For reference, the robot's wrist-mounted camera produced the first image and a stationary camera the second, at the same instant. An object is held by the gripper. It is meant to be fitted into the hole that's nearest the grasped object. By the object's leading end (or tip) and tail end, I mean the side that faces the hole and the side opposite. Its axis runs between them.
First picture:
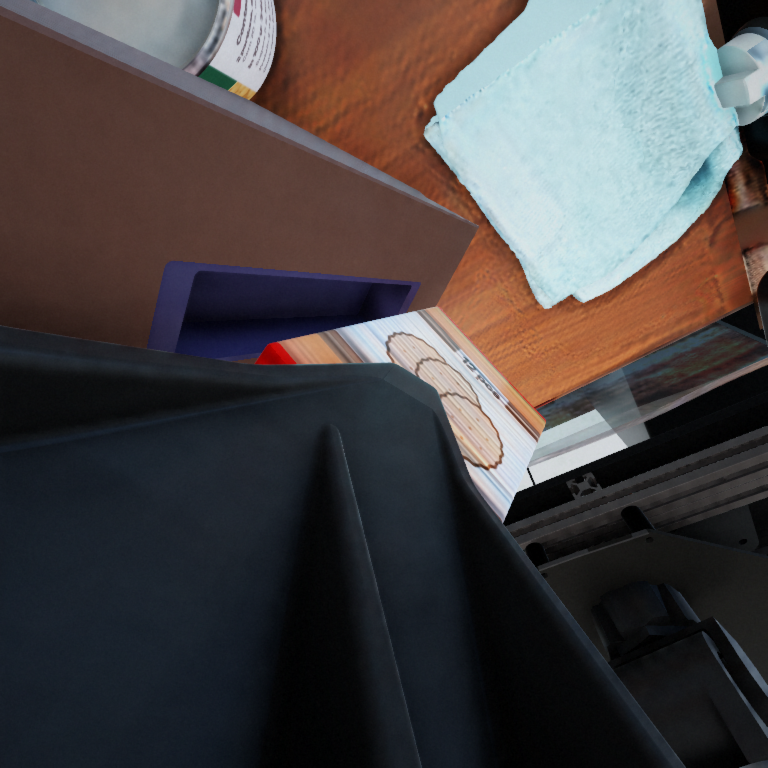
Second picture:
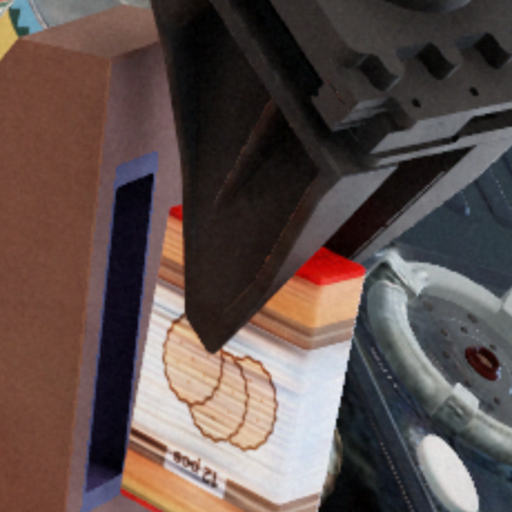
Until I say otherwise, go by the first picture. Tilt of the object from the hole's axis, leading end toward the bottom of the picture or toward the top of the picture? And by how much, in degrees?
up, 11°
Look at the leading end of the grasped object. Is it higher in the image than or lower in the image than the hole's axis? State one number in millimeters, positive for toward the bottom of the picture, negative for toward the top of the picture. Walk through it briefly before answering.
Leading end at x=360, y=340, hole at x=324, y=314
Gap along the axis ≈ 12.6 mm
Pushed straight in, it lands at x=324, y=313
Its miss has a component of 0.7 px toward the top of the picture
Scale that way ≈ 3.94 px/mm
Offset = 0.7 / 3.94 = 0.2 mm
=> -0.2
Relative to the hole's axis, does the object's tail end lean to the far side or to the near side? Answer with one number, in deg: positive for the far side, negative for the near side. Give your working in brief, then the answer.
If it were straight, the object would be seen about 64° from end-on
It's seen about 75° from end-on
Its tail end leans 75 - 64 = 11° to the far side, so its leading end points to the near side
=> 11
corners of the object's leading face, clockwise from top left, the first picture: x=266, y=340, x=438, y=304, x=405, y=340, x=223, y=404
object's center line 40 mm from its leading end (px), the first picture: x=472, y=467
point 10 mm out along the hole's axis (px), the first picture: x=352, y=335
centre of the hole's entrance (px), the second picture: x=119, y=333
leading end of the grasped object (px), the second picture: x=165, y=346
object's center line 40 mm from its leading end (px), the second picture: x=289, y=409
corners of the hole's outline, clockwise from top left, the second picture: x=116, y=187, x=154, y=172, x=122, y=473, x=85, y=494
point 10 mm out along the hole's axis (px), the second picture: x=155, y=343
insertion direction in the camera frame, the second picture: [-0.85, -0.22, 0.48]
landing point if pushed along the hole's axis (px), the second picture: x=119, y=333
